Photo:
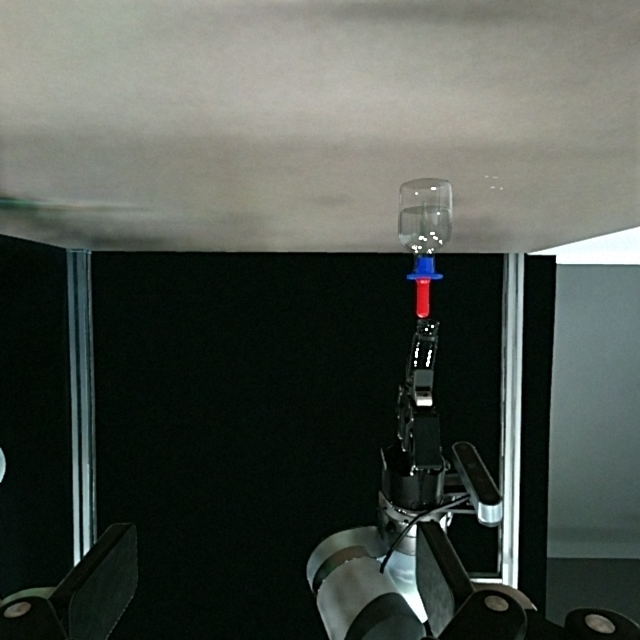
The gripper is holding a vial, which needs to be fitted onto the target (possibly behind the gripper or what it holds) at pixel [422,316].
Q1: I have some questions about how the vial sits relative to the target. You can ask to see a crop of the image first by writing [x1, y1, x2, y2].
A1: [360, 300, 460, 400]
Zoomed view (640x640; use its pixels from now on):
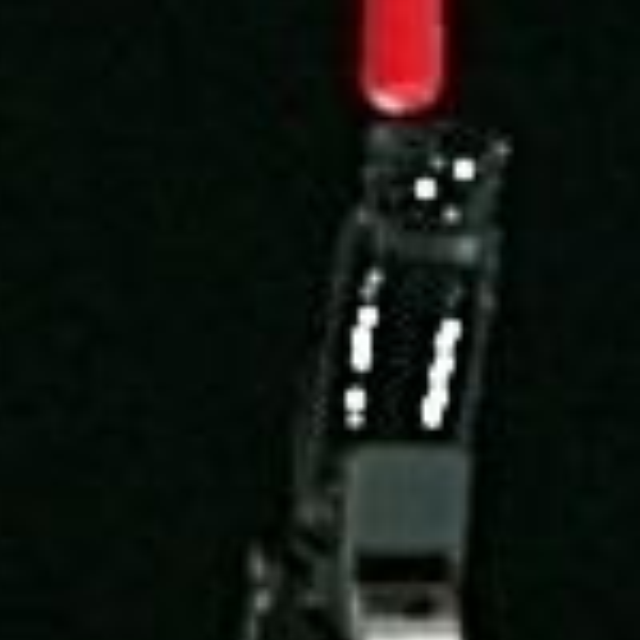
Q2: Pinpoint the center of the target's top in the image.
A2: [400, 108]
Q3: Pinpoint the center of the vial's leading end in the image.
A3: [437, 136]
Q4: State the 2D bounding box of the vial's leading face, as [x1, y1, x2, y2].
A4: [368, 115, 506, 158]
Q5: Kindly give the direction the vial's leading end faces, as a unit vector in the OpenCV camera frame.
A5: [0.08, -0.95, -0.31]
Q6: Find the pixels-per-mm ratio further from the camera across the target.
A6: 0.2
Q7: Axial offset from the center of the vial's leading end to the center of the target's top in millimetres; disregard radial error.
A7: 4.7 mm
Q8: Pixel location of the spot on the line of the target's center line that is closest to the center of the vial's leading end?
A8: [400, 135]
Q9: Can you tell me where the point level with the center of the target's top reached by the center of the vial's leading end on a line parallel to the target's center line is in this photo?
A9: [437, 109]
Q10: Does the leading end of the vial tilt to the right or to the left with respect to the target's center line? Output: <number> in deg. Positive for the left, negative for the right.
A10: -8
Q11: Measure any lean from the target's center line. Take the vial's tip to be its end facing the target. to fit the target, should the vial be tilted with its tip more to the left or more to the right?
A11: left
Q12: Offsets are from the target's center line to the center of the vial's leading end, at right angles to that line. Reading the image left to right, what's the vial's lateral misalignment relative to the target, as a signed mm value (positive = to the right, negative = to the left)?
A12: +6.1 mm
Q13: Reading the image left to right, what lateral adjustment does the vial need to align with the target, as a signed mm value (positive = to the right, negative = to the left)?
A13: -6.1 mm
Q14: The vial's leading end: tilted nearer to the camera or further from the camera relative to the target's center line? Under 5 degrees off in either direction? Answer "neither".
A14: Nearer
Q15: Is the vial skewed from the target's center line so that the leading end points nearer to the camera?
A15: Yes
